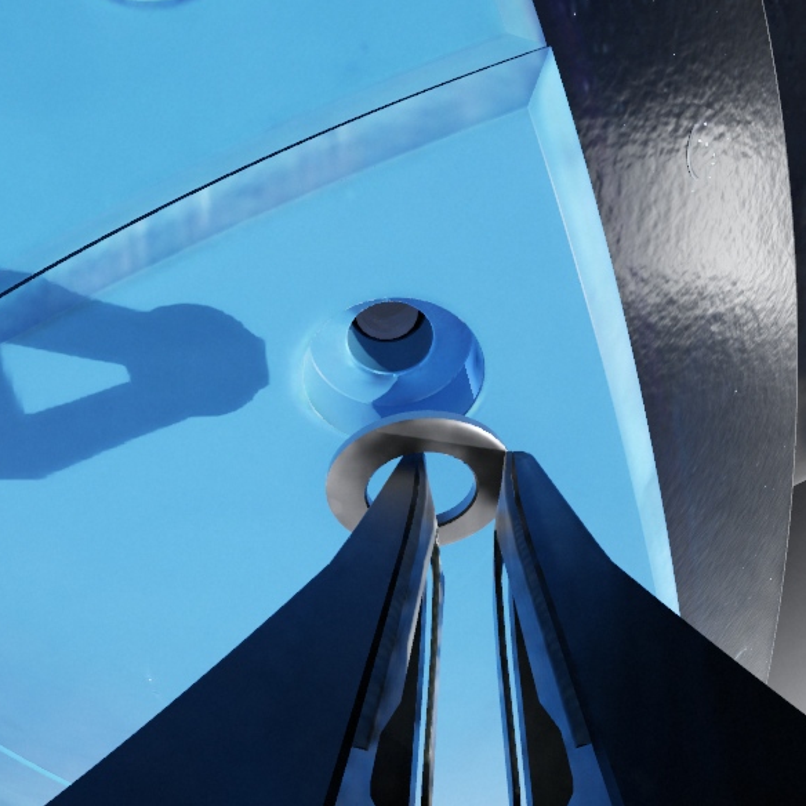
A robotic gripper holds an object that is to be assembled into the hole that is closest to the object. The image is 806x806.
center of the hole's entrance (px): (394, 377)
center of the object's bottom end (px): (420, 481)
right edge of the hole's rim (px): (484, 367)
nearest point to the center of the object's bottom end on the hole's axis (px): (408, 520)
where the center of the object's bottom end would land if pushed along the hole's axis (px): (402, 341)
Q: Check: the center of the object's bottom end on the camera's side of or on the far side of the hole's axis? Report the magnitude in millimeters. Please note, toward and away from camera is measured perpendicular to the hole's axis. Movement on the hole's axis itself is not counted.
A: camera's side, 9.3 mm
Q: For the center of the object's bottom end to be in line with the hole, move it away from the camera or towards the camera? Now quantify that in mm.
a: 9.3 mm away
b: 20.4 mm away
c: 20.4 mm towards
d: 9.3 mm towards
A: a
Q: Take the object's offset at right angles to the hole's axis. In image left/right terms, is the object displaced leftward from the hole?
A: No
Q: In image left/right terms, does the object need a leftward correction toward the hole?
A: Yes
